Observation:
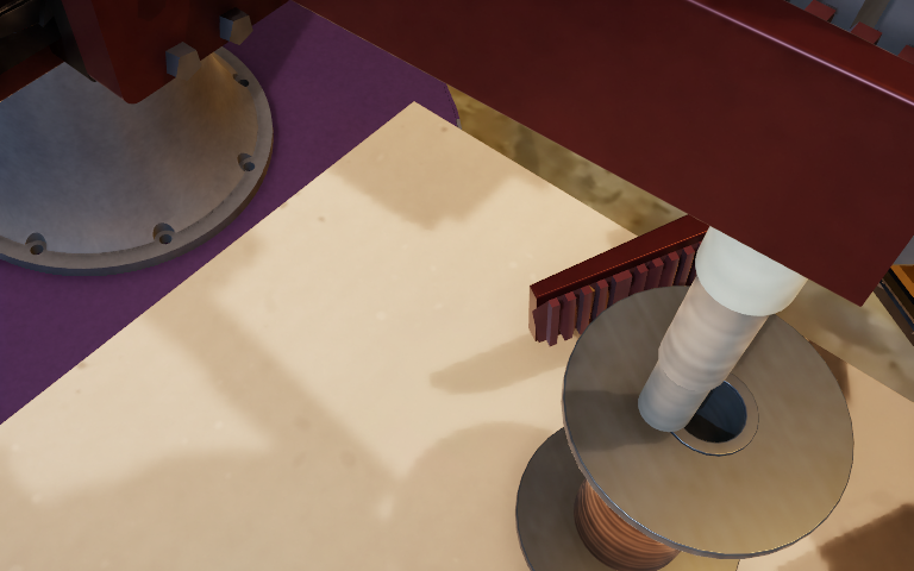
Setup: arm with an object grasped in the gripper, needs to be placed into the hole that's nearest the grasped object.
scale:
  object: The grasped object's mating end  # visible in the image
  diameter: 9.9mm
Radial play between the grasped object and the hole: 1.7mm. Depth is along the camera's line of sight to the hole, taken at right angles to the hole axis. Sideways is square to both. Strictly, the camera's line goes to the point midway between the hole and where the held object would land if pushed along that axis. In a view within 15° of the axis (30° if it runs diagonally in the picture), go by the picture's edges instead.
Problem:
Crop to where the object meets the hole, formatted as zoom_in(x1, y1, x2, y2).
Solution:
zoom_in(540, 250, 810, 520)
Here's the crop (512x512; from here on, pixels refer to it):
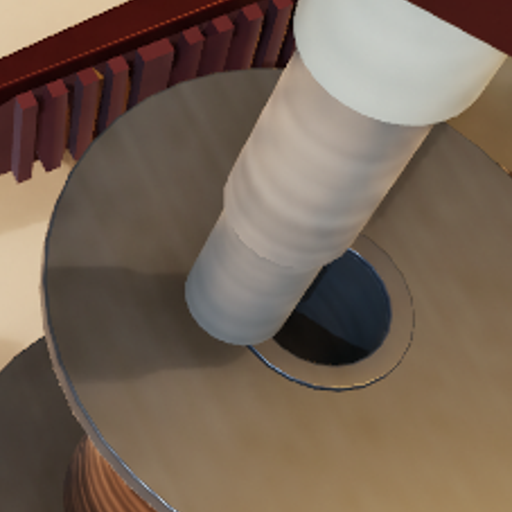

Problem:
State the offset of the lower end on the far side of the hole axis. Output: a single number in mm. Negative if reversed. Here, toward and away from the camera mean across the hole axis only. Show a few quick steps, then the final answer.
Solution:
Lower end at (233, 302), hole at (321, 299)
Gap along the axis ≈ 2.9 mm
Pushed straight in, it lands at (225, 315)
Its miss has a component of 66.3 px toward the camera
Scale that way ≈ 8.7 px/mm
Offset = 66.3 / 8.7 = 7.6 mm
So: -7.6

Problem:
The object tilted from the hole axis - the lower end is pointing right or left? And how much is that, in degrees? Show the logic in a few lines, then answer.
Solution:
Lower end at (233, 302)
30 mm back along its center line: (329, 142)
If it were straight, that would be at (333, 146)
The difference has a component of 4.4 px left
At about 12.49 px/mm, that's 4.4 / 12.49 = 0.4 mm
Its rear end leans asin(0.4 / 30) = 1° that way, so its lower end points right
So: right, 1°
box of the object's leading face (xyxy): [182, 256, 284, 349]
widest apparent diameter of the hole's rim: 145 px
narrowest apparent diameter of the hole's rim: 117 px
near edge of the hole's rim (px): (287, 349)
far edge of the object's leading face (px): (258, 266)
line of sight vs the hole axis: 32°
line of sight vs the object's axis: 31°
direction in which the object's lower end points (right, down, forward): [-0.08, 0.55, 0.83]
